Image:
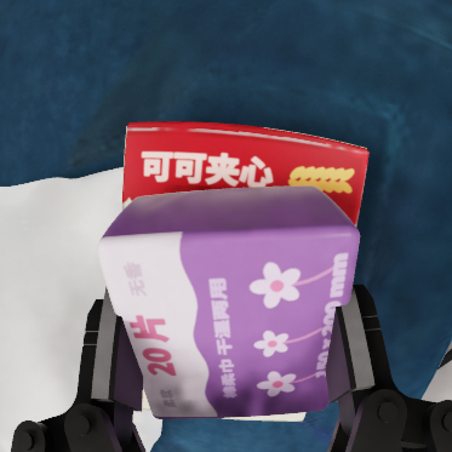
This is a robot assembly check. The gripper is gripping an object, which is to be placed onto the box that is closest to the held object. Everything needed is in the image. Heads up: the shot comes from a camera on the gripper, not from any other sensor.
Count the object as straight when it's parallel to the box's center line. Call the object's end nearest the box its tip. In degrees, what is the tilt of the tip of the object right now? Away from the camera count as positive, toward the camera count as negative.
-7°
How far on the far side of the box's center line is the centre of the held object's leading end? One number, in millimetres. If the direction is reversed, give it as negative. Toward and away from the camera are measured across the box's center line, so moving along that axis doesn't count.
-16
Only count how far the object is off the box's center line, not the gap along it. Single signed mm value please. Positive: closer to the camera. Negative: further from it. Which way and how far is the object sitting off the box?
16
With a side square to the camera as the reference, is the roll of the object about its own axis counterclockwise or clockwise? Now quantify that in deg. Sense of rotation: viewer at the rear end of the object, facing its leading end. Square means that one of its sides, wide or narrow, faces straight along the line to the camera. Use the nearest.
5° counterclockwise
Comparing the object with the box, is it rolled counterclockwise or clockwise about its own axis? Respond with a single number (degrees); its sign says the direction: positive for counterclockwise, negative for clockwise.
9
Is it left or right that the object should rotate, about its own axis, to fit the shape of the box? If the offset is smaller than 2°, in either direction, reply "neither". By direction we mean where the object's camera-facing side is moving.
Right
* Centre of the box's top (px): (231, 306)
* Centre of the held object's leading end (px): (229, 279)
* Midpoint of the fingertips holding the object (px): (228, 292)
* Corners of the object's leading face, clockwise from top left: (129, 196), (319, 185), (306, 342), (164, 349)
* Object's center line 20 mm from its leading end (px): (228, 308)
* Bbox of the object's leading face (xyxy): [129, 185, 319, 349]
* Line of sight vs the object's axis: 31°
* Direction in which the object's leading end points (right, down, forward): [-0.03, -0.54, 0.84]
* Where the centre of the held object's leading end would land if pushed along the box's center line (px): (229, 273)
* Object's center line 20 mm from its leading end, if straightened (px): (227, 301)
